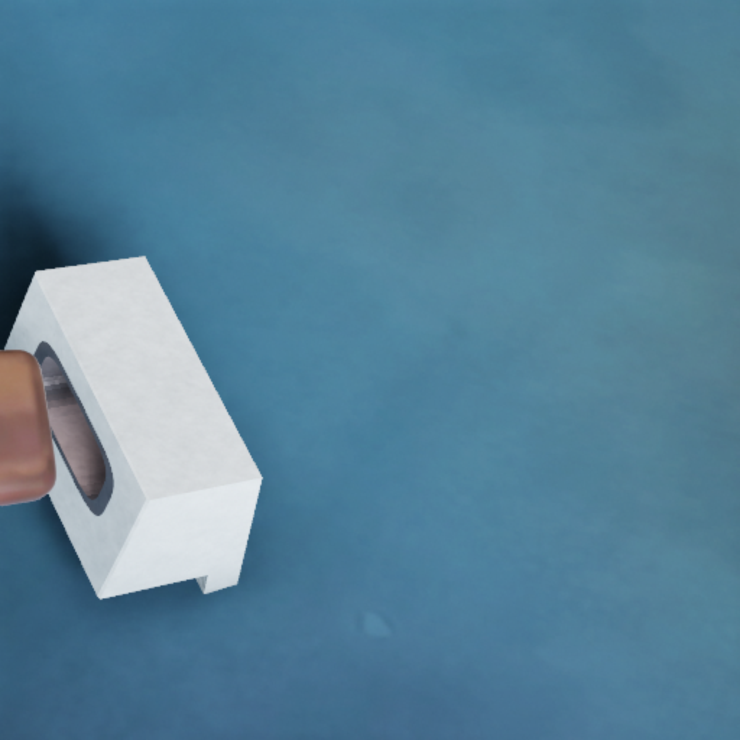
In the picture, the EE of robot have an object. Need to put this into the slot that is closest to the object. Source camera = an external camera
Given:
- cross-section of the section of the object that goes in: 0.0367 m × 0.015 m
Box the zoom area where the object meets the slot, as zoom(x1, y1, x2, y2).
zoom(0, 290, 310, 600)
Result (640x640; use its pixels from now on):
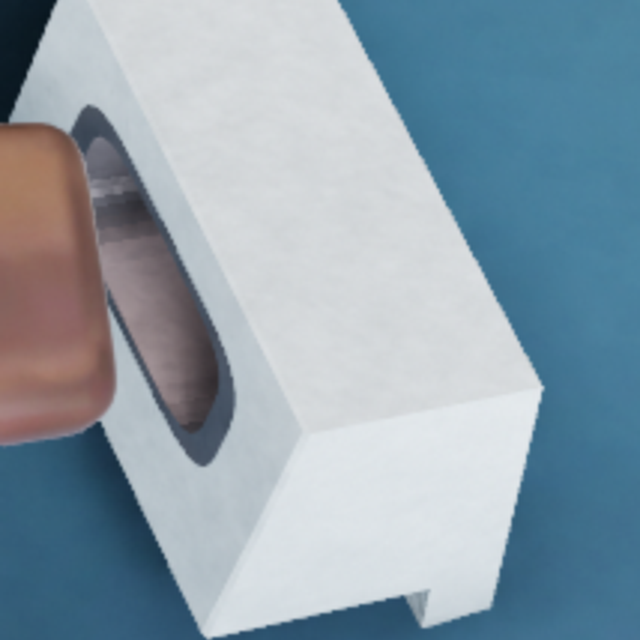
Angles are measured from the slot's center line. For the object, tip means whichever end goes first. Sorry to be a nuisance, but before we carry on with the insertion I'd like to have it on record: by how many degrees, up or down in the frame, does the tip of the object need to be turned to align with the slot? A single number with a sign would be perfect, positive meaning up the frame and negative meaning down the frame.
+5°
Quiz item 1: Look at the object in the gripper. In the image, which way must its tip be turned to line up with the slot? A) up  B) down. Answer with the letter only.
A
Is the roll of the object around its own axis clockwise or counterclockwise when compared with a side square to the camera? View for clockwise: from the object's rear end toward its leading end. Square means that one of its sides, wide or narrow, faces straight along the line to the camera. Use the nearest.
counterclockwise
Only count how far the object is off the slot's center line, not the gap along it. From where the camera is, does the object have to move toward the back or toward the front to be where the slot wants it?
back
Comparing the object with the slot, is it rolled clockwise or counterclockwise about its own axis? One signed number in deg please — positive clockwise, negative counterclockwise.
23
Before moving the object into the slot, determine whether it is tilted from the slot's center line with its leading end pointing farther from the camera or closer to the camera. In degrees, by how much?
8° closer
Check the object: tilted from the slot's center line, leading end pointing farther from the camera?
no
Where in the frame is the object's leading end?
(94, 275)
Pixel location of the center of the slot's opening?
(145, 284)
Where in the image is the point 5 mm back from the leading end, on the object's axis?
(52, 279)
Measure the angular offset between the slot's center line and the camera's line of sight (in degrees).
64
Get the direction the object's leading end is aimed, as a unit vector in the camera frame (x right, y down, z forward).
[0.90, -0.07, 0.42]
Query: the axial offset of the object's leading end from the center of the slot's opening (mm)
11.5
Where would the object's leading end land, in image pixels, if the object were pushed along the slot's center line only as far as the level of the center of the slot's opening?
(184, 259)
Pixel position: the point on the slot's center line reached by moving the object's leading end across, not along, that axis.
(56, 300)
